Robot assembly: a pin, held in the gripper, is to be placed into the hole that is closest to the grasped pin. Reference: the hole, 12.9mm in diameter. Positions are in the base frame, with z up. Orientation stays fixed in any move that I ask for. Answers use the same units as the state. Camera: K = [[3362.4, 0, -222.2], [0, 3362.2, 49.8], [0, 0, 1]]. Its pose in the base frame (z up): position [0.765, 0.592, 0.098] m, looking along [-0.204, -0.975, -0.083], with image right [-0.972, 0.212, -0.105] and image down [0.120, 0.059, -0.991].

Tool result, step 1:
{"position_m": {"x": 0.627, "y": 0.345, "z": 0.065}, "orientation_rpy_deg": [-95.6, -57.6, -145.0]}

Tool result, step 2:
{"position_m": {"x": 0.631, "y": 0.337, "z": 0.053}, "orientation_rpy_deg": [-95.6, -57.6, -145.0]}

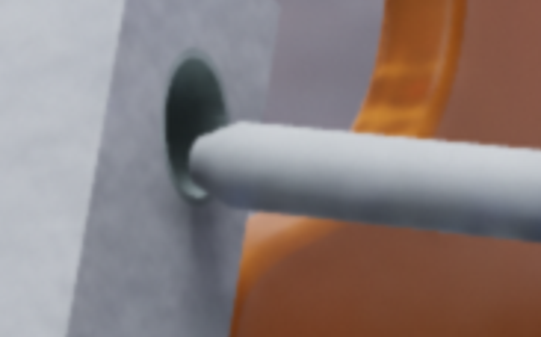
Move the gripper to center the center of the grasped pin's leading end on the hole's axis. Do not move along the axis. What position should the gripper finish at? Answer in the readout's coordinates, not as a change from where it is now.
{"x": 0.630, "y": 0.336, "z": 0.056}
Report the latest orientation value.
[-95.6, -57.6, -145.0]
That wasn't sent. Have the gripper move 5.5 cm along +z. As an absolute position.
{"x": 0.631, "y": 0.337, "z": 0.108}
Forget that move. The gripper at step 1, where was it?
{"x": 0.627, "y": 0.345, "z": 0.065}
